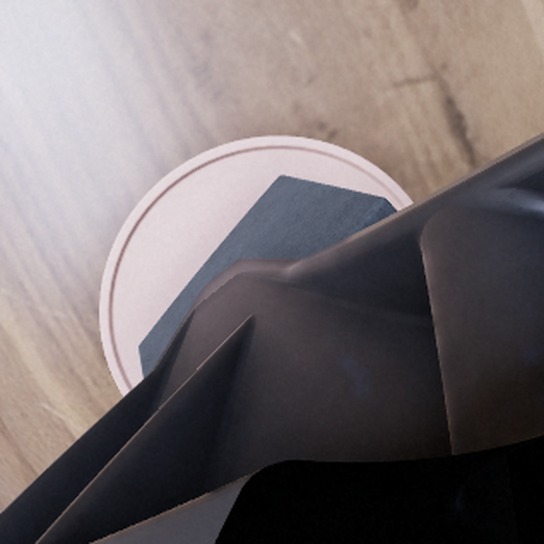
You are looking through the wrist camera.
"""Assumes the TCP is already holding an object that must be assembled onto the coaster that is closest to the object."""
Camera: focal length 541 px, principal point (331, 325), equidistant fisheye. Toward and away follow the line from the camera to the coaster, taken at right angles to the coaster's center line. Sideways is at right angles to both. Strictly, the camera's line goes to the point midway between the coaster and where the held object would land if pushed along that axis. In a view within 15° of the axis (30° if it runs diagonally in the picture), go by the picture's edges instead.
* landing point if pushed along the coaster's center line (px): (279, 314)
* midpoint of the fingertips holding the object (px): (310, 342)
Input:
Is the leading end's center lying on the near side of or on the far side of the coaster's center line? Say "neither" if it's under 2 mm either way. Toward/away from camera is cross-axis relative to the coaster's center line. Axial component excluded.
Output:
neither
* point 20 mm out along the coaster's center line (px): (293, 342)
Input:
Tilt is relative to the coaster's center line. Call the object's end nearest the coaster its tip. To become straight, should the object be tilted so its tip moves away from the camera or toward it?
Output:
It should be tilted so its tip moves away from the camera.
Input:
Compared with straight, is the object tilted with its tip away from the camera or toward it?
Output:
It's tilted with its tip toward the camera.
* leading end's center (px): (283, 322)
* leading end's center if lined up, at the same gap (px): (284, 325)
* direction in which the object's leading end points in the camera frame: [-0.38, -0.32, 0.87]
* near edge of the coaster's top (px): (193, 168)
